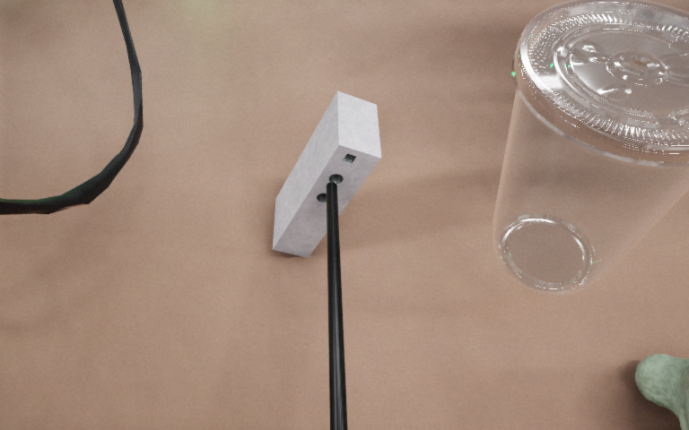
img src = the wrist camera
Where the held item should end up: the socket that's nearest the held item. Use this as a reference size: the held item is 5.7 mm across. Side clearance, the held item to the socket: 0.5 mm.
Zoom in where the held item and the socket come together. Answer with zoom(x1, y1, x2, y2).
zoom(280, 150, 380, 250)
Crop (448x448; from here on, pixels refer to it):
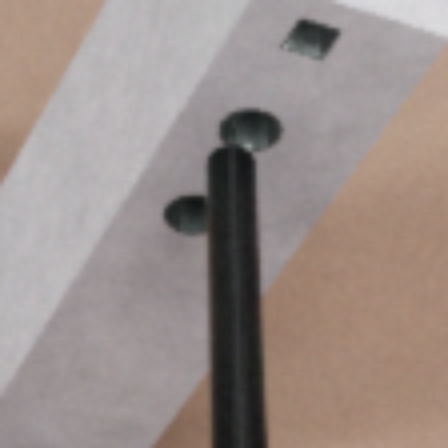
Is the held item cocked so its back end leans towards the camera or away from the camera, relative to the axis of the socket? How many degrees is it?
Towards, 13°
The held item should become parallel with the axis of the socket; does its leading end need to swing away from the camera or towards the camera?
Towards
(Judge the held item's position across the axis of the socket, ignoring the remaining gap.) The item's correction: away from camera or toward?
Toward the camera.
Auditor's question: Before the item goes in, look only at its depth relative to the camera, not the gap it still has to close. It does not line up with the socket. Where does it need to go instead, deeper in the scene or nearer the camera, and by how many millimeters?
Nearer the camera, 2.0 mm
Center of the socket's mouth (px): (250, 130)
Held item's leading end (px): (230, 165)
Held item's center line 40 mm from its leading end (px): (237, 389)
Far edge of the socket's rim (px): (250, 150)
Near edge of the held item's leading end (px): (230, 144)
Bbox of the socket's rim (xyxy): [221, 111, 279, 150]
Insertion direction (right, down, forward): [-0.03, -0.78, 0.62]
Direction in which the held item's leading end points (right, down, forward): [-0.04, -0.62, 0.78]
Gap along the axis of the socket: 3.5 mm
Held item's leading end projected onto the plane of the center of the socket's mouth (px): (230, 142)
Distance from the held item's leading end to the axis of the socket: 3.1 mm
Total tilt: 13°
